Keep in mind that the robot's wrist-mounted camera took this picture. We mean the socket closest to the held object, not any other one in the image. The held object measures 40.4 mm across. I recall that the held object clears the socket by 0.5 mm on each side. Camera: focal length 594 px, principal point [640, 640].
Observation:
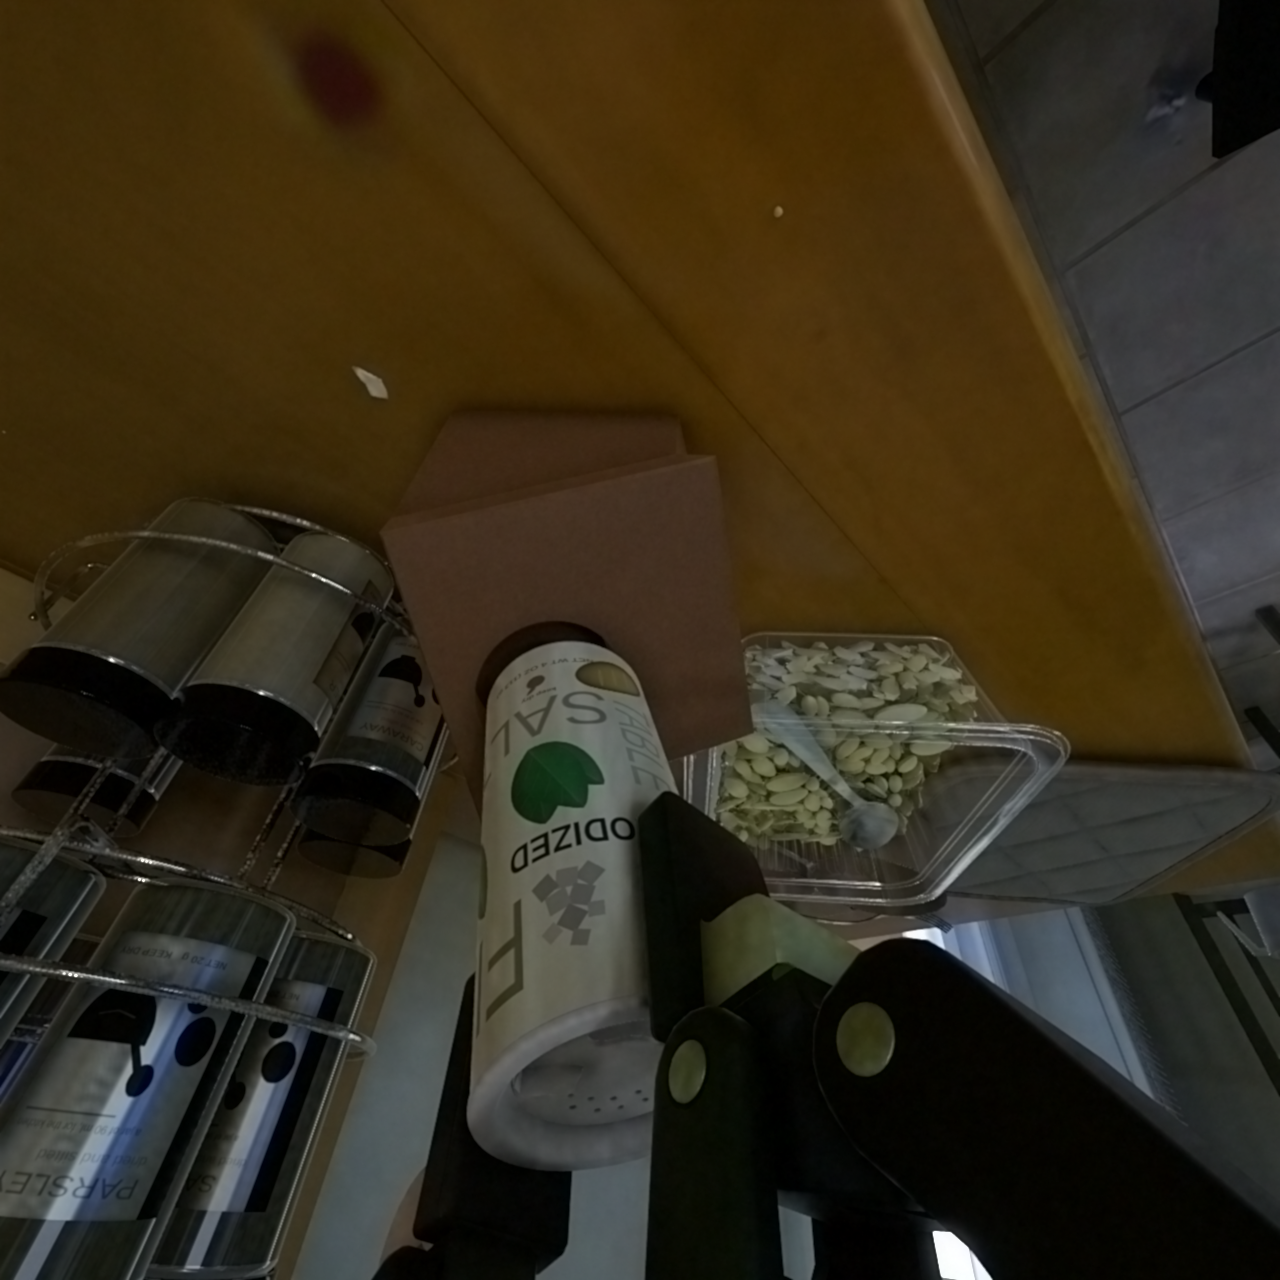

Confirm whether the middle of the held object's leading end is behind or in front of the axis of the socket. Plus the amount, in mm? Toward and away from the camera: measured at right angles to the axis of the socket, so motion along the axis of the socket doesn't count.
Behind, 1 mm
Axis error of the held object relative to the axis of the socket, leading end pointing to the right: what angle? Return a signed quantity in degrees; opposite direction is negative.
8.6
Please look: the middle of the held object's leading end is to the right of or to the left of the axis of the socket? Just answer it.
Right
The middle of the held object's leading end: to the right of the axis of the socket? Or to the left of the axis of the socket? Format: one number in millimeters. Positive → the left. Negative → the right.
-2
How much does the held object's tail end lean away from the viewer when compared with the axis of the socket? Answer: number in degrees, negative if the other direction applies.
8.4
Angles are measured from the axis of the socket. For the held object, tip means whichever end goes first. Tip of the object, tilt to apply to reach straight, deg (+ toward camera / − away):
-8.4°
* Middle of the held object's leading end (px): [566, 705]
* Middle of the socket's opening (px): [552, 693]
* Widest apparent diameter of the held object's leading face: 152 px
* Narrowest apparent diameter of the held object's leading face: 124 px
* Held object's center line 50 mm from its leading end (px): [588, 852]
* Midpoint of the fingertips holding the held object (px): [610, 906]
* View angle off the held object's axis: 34.9°
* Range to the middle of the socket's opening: 16.6 cm
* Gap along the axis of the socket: 8 mm
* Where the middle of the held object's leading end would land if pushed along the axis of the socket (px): [560, 693]
